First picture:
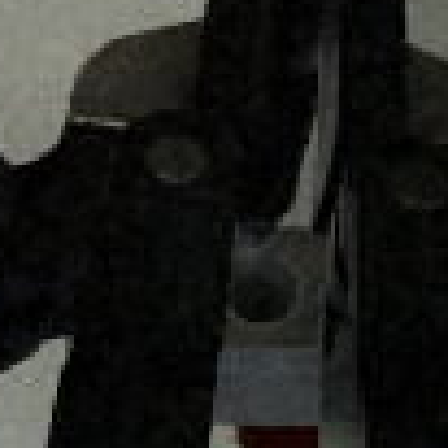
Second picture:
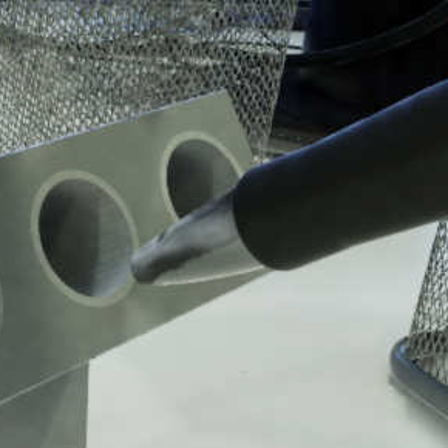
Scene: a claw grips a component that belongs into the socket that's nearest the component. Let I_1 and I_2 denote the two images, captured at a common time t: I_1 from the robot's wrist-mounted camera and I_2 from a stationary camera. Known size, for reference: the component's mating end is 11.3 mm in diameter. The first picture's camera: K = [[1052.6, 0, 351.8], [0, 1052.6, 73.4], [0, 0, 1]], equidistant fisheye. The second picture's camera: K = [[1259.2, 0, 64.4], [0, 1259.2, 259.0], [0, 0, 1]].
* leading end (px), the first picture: [253, 246]
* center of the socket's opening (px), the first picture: [259, 287]
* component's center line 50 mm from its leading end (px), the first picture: [280, 82]
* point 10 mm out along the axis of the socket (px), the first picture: [264, 262]
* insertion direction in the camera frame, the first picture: [-0.15, 0.61, 0.78]
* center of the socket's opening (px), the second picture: [87, 237]
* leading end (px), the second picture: [143, 268]
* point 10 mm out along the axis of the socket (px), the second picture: [145, 213]
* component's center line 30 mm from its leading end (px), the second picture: [352, 188]
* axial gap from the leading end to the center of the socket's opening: 5.2 mm
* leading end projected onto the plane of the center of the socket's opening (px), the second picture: [113, 279]
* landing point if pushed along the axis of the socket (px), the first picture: [251, 260]
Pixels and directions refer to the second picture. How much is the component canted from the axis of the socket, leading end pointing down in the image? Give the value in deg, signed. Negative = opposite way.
+1
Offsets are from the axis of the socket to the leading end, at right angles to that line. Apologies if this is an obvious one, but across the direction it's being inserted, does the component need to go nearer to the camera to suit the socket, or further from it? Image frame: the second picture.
nearer
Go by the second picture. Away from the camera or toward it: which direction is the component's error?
Away from the camera.
